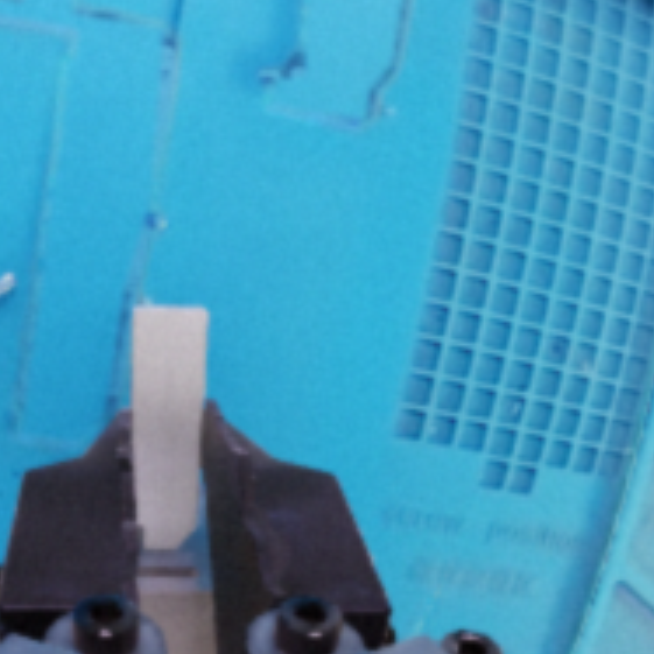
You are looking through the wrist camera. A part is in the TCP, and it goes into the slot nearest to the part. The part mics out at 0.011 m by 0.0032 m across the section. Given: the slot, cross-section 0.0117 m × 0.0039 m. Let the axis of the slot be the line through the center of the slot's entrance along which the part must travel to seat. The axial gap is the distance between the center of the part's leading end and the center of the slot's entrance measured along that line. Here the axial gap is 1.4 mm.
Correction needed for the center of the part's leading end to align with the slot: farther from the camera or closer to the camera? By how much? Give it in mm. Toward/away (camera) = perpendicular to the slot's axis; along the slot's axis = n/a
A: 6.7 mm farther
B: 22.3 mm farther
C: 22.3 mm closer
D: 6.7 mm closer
D

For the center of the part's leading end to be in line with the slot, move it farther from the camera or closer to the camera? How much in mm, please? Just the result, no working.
Closer, 6.7 mm

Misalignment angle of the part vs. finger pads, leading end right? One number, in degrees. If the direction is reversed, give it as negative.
0

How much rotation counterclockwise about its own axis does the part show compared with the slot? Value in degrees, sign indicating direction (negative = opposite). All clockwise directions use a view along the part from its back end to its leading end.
-1
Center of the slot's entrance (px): x=160, y=572
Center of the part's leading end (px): x=162, y=547
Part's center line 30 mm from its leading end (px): x=169, y=360
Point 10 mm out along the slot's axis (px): x=163, y=510
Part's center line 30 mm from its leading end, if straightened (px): x=170, y=360
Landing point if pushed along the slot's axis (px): x=161, y=555
